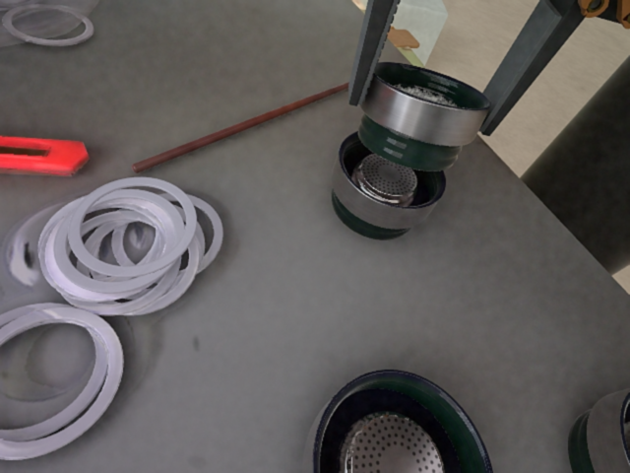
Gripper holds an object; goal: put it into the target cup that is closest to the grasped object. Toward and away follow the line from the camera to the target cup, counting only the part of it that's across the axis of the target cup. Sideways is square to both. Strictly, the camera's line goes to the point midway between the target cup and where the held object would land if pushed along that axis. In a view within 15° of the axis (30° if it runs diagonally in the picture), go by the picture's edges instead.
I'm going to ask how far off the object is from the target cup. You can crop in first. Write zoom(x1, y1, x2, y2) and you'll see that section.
zoom(300, 20, 520, 240)
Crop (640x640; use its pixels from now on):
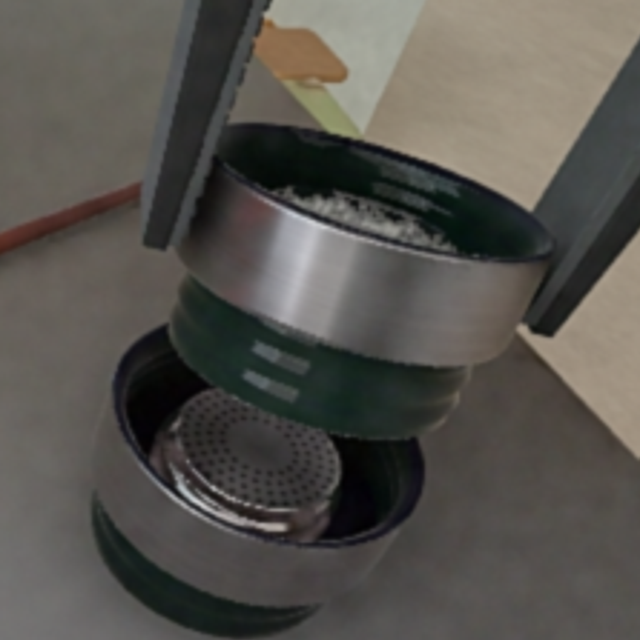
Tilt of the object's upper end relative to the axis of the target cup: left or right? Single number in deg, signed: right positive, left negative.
-6
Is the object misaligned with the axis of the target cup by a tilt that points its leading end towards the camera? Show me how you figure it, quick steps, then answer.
If it were straight, the object would be seen about 55° from end-on
It's seen about 69° from end-on
Its upper end leans 69 - 55 = 14° away from the camera, so its leading end points towards the camera
Answer: yes
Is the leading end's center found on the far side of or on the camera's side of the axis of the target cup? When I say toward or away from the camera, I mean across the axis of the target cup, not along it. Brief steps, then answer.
Leading end at (307, 365), target cup at (271, 422)
Gap along the axis ≈ 9.5 mm
Pushed straight in, it lands at (289, 399)
Its miss has a component of 27.9 px away from the camera
Scale that way ≈ 2.96 px/mm
Offset = 27.9 / 2.96 = 9.4 mm
Answer: far side
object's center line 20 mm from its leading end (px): (343, 272)
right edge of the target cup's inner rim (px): (415, 490)
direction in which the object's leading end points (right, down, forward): [-0.21, 0.77, 0.61]
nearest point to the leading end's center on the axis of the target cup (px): (288, 387)
